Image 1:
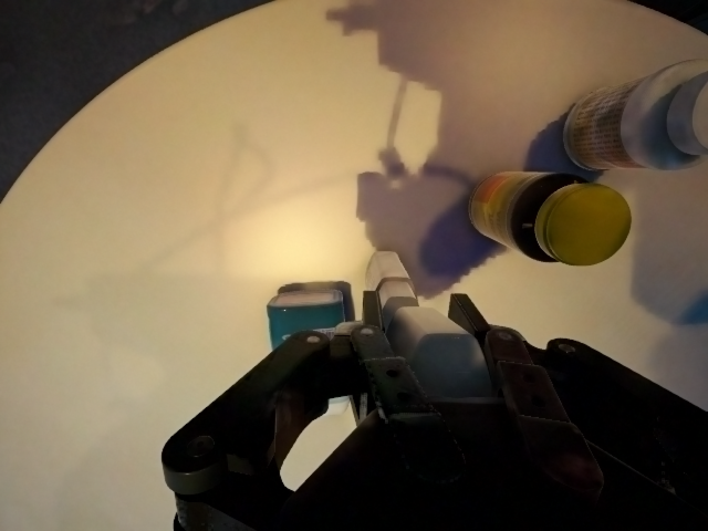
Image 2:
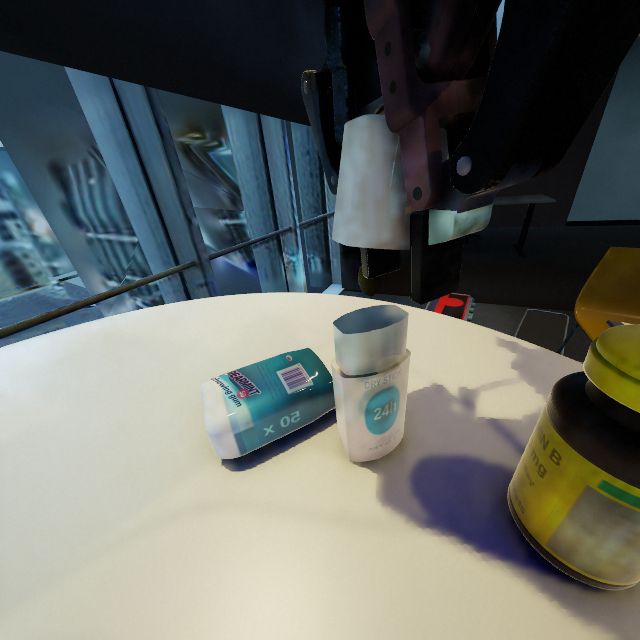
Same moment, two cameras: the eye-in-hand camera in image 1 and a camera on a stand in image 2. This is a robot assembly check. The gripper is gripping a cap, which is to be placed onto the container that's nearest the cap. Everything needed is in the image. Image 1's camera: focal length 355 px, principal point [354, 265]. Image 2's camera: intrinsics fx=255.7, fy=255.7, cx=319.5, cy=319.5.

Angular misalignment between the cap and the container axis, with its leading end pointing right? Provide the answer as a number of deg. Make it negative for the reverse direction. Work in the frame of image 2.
-10
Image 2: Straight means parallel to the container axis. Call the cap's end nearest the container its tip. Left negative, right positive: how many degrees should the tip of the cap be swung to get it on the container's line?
10°
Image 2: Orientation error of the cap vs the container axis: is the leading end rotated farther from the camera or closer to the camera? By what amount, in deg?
4° closer
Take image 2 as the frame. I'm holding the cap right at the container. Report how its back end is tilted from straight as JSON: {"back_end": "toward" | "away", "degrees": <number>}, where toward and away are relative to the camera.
{"back_end": "away", "degrees": 4}
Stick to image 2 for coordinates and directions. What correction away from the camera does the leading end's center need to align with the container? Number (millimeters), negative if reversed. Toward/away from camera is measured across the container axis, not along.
-2
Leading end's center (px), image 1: [415, 359]
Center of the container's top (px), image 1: [400, 332]
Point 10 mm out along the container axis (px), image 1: [402, 340]
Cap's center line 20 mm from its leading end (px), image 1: [427, 378]
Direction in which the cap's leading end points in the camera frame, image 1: [-0.05, -0.07, 1.00]
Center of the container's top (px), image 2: [371, 317]
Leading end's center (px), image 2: [381, 243]
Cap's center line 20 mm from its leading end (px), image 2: [391, 195]
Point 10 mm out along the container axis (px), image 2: [370, 300]
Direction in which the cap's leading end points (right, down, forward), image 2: [-0.09, 0.89, 0.45]
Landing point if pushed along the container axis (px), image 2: [380, 315]
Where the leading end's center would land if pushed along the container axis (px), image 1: [402, 322]
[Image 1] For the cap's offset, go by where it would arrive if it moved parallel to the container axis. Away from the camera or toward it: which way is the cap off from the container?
toward
